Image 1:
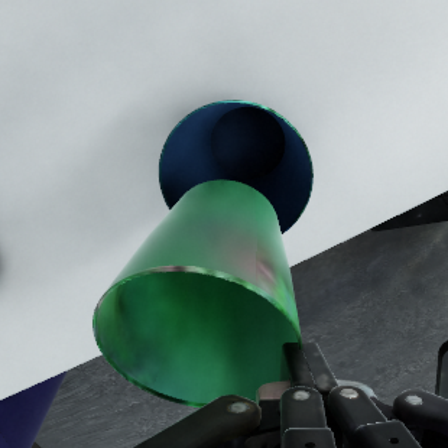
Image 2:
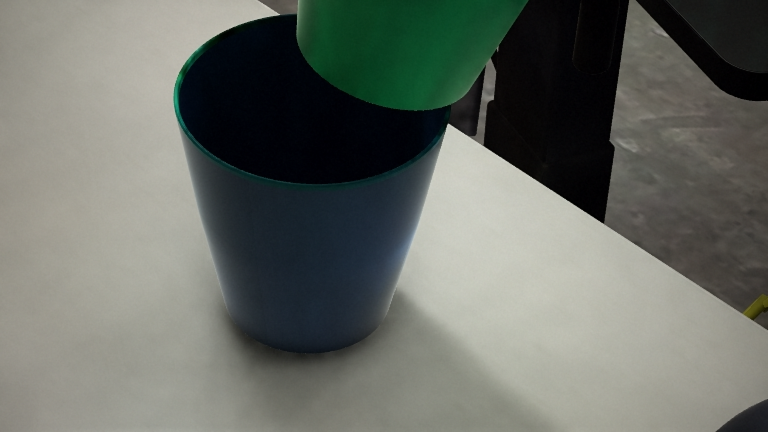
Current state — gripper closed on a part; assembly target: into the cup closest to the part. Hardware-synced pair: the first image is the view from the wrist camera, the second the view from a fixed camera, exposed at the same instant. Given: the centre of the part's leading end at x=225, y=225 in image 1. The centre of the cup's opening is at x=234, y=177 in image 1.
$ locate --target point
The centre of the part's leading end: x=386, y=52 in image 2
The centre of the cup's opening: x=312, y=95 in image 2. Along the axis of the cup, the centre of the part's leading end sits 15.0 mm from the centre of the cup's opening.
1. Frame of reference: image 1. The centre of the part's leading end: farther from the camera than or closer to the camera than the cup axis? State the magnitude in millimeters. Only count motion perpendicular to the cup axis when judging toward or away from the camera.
farther, 20.1 mm
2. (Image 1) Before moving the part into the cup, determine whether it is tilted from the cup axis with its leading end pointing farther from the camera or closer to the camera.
closer
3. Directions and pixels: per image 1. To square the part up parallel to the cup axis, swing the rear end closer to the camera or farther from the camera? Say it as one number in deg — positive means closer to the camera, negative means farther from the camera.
12
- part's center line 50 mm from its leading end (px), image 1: x=209, y=295
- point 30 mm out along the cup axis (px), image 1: x=228, y=197
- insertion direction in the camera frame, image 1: [0.15, -0.48, 0.87]
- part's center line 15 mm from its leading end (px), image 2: x=399, y=9
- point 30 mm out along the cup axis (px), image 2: x=315, y=10
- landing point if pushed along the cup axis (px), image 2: x=383, y=93
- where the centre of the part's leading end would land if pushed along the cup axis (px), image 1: x=229, y=214
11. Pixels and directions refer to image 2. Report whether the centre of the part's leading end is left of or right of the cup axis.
right
